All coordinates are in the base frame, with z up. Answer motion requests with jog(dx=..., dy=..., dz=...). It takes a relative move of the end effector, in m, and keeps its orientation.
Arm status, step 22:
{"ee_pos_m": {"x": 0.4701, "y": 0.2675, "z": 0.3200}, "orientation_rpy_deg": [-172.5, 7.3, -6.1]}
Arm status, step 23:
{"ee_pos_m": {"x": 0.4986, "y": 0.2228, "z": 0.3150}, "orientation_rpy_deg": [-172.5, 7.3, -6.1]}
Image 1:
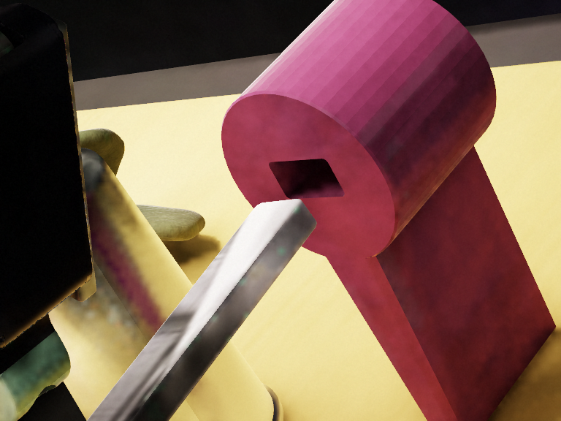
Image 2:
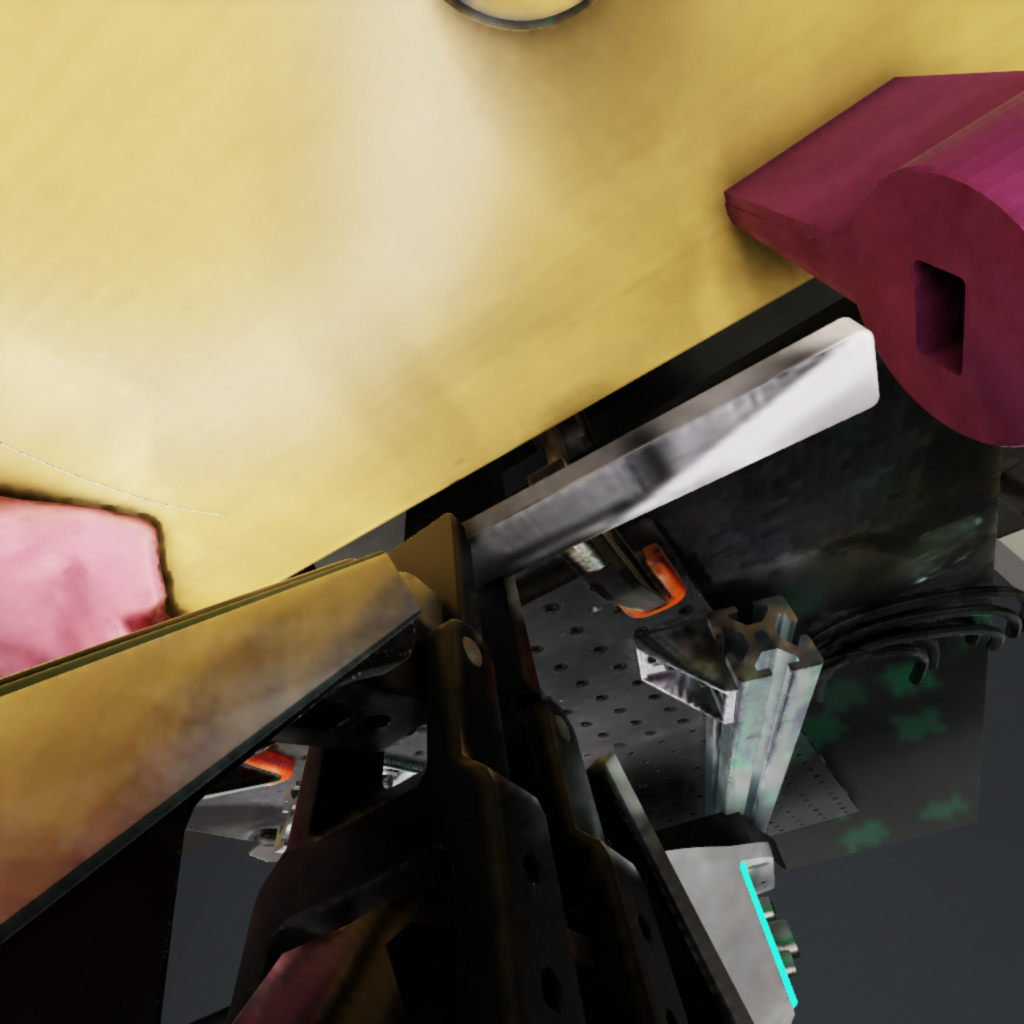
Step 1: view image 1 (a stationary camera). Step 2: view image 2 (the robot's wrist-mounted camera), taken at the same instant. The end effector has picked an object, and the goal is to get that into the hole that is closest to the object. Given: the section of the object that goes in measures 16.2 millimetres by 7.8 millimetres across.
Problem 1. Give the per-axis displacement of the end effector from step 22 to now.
{"x": 0.0285, "y": -0.0447, "z": -0.0050}
